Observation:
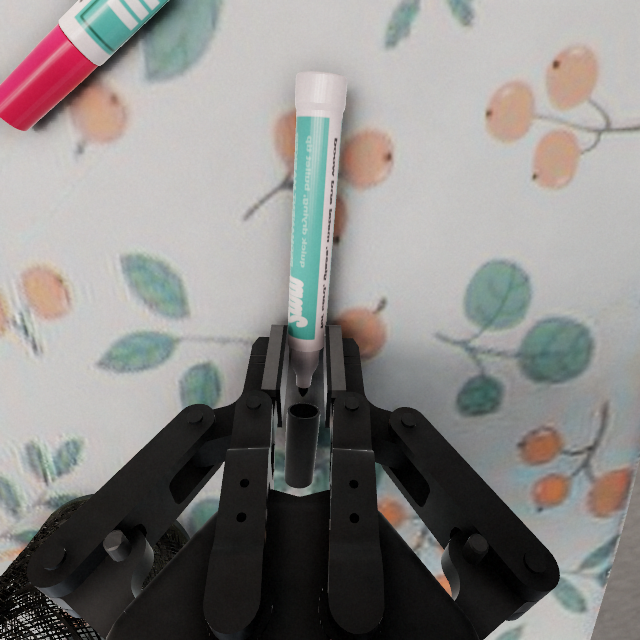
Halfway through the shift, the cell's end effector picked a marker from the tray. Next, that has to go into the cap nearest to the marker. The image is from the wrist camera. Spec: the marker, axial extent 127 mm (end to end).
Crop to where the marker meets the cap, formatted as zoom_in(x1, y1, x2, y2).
zoom_in(250, 350, 350, 450)
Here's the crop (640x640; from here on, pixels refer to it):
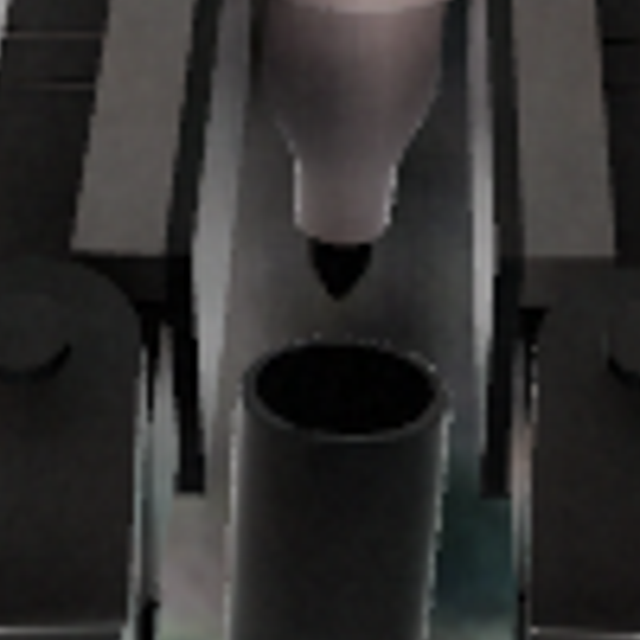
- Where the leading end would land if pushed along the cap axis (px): (332, 371)
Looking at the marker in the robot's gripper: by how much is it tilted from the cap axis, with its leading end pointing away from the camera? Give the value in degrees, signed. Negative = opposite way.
5.2
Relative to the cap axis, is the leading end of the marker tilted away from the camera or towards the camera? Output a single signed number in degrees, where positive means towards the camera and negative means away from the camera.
-5.2
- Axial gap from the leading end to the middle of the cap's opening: 6.3 mm
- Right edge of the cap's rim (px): (434, 394)
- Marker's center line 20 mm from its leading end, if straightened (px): (357, 33)
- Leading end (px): (338, 293)
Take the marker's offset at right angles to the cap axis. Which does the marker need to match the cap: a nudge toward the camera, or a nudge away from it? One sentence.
It needs a nudge toward the camera.
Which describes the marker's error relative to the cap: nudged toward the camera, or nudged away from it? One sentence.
It's nudged away from the camera.
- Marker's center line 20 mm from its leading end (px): (352, 44)
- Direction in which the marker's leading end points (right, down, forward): [-0.07, 0.92, 0.38]
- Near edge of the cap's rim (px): (341, 435)
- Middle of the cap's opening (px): (344, 387)
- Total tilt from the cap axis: 5.3 deg
